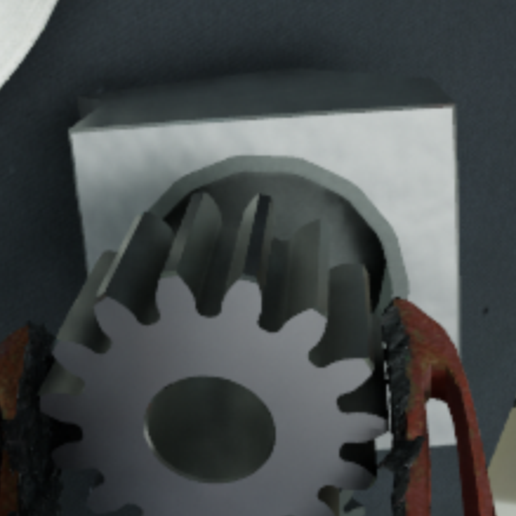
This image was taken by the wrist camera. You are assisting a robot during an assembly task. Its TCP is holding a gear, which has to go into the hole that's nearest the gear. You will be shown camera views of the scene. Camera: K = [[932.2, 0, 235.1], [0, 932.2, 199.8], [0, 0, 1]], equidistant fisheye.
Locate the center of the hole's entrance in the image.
(264, 295)
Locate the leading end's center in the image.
(230, 329)
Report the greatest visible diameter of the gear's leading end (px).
295 px
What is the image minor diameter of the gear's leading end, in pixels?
257 px
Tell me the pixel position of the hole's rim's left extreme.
(138, 273)
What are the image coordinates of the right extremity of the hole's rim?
(389, 316)
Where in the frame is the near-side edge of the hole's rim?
(285, 172)
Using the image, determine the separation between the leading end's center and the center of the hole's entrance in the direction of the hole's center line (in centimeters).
2.74 cm
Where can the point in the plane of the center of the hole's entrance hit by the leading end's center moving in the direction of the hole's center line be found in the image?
(244, 266)
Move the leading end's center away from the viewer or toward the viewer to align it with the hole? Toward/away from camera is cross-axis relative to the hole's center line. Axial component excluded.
away
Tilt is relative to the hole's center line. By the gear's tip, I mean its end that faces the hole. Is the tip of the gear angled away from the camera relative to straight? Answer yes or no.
no
